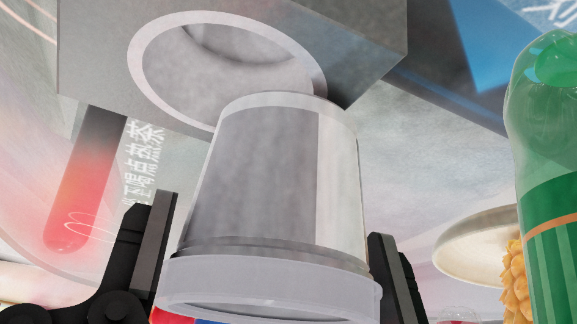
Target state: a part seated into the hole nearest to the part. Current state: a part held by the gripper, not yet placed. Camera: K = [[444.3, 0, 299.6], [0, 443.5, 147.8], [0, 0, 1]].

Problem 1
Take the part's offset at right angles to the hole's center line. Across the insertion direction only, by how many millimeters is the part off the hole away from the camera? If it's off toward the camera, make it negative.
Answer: +13.0 mm

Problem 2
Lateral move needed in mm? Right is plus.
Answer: -24.1 mm

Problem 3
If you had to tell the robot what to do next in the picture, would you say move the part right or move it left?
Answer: I'd say move it left.

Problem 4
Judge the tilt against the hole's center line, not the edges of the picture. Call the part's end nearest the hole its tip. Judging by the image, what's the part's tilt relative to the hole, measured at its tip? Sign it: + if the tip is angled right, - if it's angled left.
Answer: -2°

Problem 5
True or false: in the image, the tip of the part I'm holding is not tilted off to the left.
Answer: False

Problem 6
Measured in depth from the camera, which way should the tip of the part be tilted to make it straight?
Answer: Away from the camera

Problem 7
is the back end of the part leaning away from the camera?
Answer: yes
